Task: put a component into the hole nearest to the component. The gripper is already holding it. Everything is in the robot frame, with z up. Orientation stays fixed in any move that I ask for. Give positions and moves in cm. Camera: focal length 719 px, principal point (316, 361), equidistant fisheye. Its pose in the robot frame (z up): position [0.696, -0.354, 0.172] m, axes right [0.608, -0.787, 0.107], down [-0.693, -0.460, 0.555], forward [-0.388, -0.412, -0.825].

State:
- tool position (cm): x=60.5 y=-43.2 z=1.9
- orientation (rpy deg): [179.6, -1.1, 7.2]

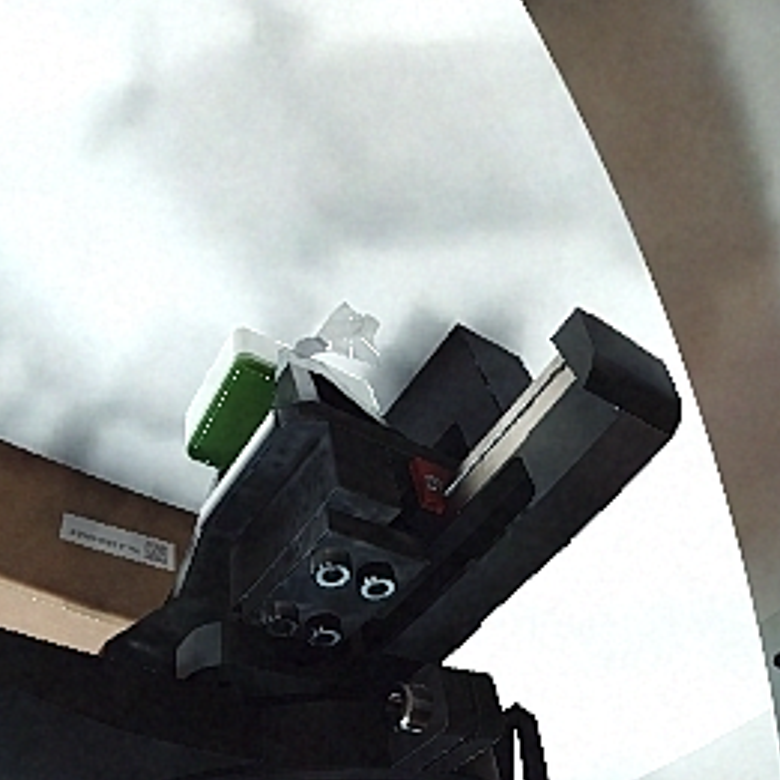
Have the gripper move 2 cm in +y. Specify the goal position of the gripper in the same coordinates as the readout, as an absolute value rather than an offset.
x=60.5 y=-41.2 z=1.9
